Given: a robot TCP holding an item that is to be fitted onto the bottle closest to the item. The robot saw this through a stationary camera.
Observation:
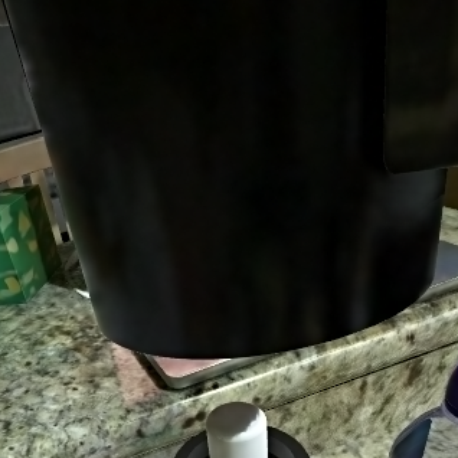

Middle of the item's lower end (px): (250, 283)
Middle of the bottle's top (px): (235, 417)
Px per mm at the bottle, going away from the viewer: 3.2
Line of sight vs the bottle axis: 51°
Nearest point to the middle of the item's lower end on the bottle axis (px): (226, 289)
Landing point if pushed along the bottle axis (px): (255, 412)
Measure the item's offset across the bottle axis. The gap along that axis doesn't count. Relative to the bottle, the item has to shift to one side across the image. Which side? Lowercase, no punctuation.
left
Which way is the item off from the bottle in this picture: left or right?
right
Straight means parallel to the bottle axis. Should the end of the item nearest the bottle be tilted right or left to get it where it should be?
left
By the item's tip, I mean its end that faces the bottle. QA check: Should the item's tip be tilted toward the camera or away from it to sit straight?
The tip should be tilted 5° away from the camera.
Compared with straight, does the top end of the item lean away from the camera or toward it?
away
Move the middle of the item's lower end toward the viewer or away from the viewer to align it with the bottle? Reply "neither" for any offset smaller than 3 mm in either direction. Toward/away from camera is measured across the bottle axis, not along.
neither
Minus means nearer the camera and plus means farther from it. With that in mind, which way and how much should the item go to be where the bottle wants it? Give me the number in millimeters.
-1.2 mm
